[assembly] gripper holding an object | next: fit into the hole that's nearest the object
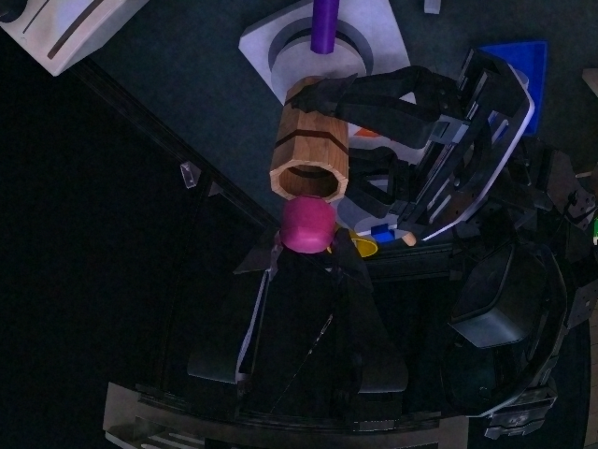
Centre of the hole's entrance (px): (308, 185)
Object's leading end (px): (309, 203)
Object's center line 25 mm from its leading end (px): (305, 246)
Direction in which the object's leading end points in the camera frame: [0.10, -0.90, 0.43]
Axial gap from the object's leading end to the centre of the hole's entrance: 10.3 mm
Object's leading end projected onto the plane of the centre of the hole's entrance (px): (311, 188)
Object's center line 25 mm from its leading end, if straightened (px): (305, 246)

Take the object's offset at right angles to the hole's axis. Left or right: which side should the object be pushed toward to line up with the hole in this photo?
left

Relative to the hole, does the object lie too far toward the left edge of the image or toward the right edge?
It lies too far toward the right edge.

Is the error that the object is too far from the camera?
Yes

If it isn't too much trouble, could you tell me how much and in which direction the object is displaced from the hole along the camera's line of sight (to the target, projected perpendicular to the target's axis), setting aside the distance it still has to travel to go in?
2.4 mm away from the camera

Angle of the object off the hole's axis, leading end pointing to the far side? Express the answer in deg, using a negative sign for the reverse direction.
-1
